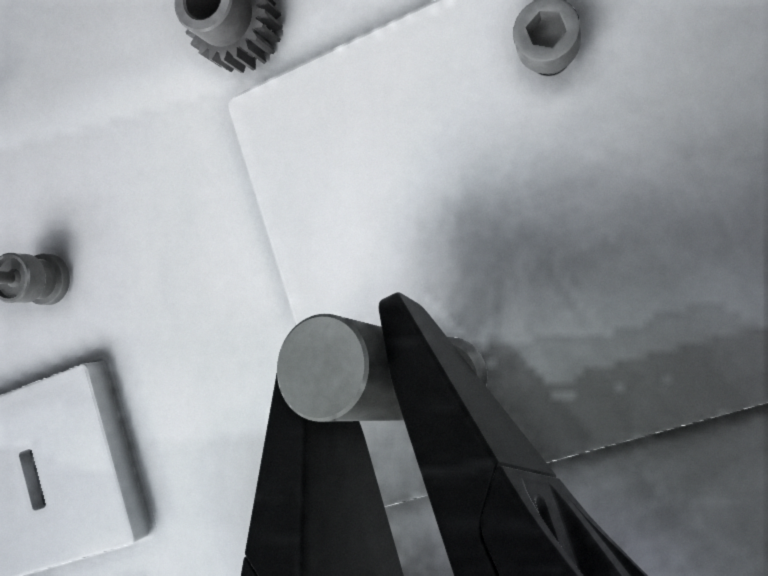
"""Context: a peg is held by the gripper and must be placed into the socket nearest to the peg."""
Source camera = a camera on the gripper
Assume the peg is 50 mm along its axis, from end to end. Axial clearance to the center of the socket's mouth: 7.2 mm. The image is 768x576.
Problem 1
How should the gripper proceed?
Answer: Swing the peg's rear end 10 degrees to the right and 8 degrees toward the bottom of the picture, pivoting on its leading end. Shift the peg 0.6 mm toward the top of the picture. Then push it straight in.
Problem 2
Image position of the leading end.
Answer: (442, 381)
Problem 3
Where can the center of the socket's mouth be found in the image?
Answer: (449, 375)
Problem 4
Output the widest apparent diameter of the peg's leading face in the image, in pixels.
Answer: 77
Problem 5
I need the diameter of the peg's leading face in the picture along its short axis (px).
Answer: 71
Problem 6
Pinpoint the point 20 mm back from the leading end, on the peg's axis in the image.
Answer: (402, 376)
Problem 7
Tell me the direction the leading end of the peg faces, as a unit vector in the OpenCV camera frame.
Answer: [0.44, 0.16, 0.88]
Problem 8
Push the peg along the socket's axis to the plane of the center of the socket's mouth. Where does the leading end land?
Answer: (448, 377)
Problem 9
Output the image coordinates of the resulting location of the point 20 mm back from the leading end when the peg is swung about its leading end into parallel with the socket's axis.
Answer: (419, 392)
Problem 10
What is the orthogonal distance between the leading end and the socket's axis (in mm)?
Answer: 0.6
